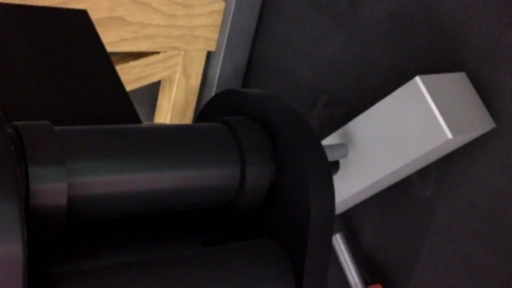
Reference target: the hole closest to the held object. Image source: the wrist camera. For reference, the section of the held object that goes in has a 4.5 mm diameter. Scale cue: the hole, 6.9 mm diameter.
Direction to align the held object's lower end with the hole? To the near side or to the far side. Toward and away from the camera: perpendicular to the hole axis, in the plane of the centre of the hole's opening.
Far side

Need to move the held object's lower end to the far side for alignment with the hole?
Yes

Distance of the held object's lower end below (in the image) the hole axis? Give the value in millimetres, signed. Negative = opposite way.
-2.8

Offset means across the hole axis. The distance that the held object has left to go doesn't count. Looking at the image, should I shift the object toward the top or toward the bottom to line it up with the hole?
Shift it toward the bottom of the image.
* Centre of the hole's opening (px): (329, 164)
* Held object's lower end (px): (344, 150)
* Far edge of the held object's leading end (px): (339, 152)
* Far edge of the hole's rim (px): (320, 166)
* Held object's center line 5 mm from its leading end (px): (332, 152)
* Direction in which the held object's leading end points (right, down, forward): [0.76, -0.09, 0.64]
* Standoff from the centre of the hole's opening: 2.0 mm
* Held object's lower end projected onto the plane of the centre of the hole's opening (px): (348, 149)
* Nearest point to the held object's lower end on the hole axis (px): (325, 165)
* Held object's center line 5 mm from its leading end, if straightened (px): (334, 152)
